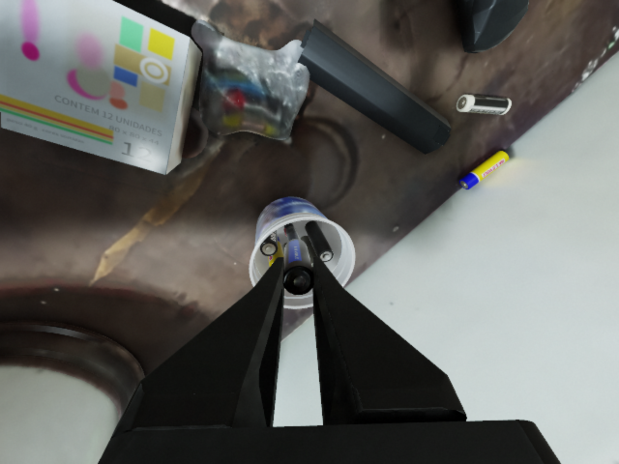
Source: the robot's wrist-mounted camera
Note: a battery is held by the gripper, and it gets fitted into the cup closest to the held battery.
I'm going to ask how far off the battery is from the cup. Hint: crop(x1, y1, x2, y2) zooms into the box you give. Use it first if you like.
crop(140, 100, 450, 410)
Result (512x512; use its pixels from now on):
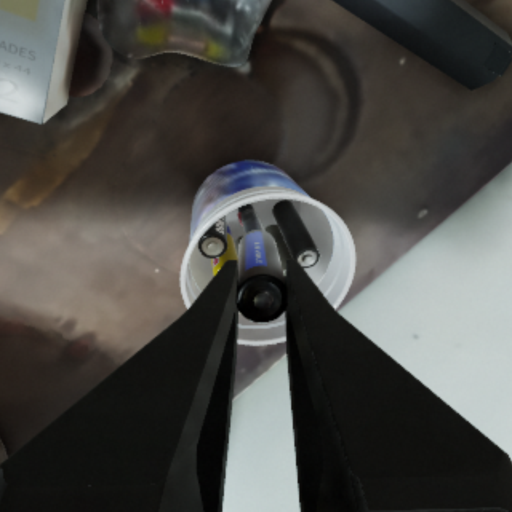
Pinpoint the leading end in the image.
(257, 247)
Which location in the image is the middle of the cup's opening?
(272, 276)
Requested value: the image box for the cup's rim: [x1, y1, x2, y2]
[185, 198, 351, 341]
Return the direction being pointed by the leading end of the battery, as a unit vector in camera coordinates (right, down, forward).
[-0.08, -0.22, 0.97]
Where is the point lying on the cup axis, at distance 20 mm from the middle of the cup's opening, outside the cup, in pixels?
(282, 302)
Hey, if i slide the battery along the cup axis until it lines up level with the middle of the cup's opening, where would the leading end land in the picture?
(249, 223)
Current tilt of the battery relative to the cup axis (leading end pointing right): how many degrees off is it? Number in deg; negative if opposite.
4
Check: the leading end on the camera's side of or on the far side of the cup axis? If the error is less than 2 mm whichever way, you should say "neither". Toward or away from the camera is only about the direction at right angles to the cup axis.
Camera's side
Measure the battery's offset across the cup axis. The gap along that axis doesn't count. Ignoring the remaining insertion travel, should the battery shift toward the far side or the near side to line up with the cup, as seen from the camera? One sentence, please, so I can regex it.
It should shift toward the far side.
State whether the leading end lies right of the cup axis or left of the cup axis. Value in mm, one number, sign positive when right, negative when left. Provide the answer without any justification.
-1.5
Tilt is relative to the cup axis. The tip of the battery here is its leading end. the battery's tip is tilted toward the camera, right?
no
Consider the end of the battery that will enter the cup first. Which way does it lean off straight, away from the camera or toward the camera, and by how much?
Away from the camera, 15°
